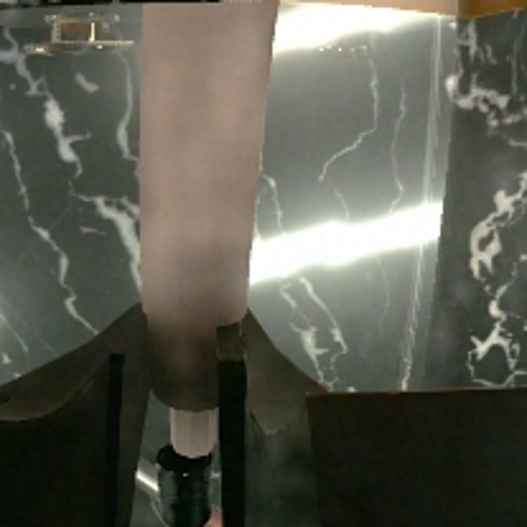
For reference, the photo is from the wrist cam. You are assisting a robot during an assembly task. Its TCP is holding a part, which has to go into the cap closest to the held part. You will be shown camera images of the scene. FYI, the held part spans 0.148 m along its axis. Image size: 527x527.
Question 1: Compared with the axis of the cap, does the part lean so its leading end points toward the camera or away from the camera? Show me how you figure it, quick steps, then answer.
If it were straight, the part would be seen about 54° from end-on
It's seen about 44° from end-on
Its back end leans 54 - 44 = 10° toward the camera, so its leading end points away from the camera
Answer: away
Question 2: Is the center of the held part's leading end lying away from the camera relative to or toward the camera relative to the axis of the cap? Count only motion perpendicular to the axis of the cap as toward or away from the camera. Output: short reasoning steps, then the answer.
Leading end at [193, 442], cap at [184, 456]
Gap along the axis ≈ 8.0 mm
Pushed straight in, it lands at [193, 463]
Its miss has a component of 6.2 px toward the camera
Scale that way ≈ 1.95 px/mm
Offset = 6.2 / 1.95 = 3.2 mm
Answer: toward
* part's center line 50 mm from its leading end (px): [194, 300]
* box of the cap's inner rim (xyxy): [161, 443, 208, 471]
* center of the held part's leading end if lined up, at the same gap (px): [184, 435]
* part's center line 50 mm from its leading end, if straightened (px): [194, 284]
